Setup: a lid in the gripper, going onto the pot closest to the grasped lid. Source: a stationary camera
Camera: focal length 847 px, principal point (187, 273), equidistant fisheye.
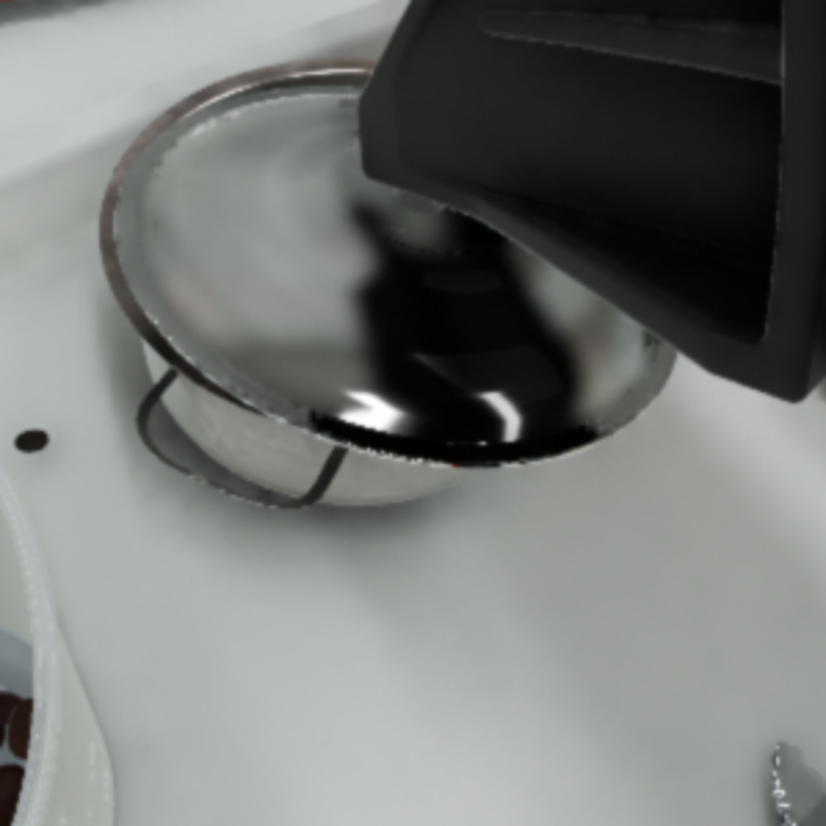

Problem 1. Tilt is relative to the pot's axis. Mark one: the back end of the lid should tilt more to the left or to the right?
left

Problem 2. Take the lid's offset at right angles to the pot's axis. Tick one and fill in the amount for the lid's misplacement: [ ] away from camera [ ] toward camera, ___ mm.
Toward camera, 20.3 mm

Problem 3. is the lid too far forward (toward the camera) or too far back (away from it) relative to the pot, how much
too far forward, 20.3 mm

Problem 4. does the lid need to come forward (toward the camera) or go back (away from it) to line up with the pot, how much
back, 20.3 mm

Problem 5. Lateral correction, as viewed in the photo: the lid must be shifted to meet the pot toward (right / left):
Left

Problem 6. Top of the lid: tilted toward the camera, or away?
Away
